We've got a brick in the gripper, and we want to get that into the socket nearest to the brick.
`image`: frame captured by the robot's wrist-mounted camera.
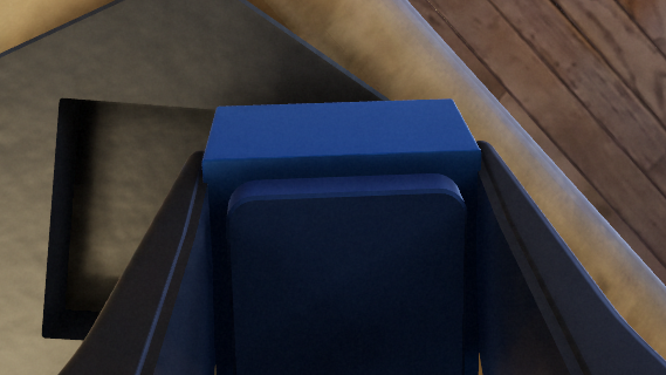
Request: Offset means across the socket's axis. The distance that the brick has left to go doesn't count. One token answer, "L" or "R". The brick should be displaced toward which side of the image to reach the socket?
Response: L

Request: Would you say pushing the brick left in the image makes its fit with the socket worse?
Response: No

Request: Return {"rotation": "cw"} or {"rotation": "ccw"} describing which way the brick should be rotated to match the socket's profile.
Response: {"rotation": "cw"}

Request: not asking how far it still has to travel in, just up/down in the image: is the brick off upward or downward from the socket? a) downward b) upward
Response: b

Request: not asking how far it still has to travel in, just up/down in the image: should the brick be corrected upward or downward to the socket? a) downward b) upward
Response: a

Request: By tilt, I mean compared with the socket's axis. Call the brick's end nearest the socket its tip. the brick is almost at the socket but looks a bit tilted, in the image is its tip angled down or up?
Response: its tip is angled up.
